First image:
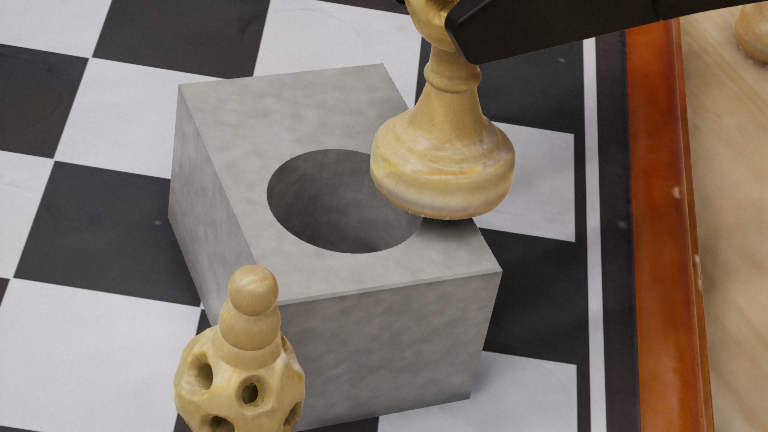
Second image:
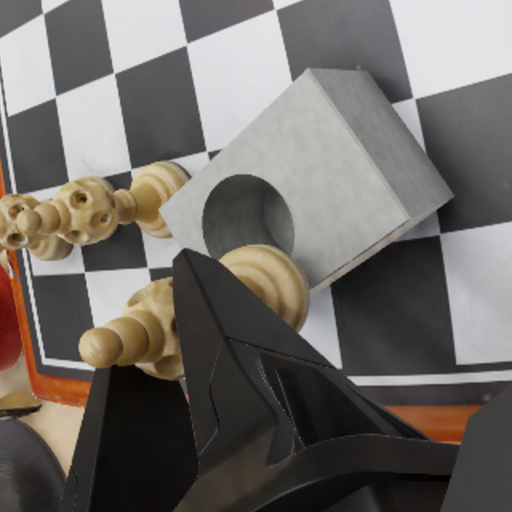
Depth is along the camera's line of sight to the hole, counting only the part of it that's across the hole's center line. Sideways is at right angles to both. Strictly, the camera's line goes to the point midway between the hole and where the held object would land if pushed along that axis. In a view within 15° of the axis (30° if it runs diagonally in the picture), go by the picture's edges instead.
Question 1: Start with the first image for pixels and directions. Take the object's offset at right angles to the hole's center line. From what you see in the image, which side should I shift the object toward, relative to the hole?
The left
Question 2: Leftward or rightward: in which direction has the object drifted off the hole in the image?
Rightward
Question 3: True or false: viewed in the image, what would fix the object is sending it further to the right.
False
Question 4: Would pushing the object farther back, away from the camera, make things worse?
Yes
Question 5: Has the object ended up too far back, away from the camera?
Yes
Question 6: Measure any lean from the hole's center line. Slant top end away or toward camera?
toward
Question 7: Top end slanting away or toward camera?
away
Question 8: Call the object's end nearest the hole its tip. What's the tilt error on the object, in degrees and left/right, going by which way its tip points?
4° right
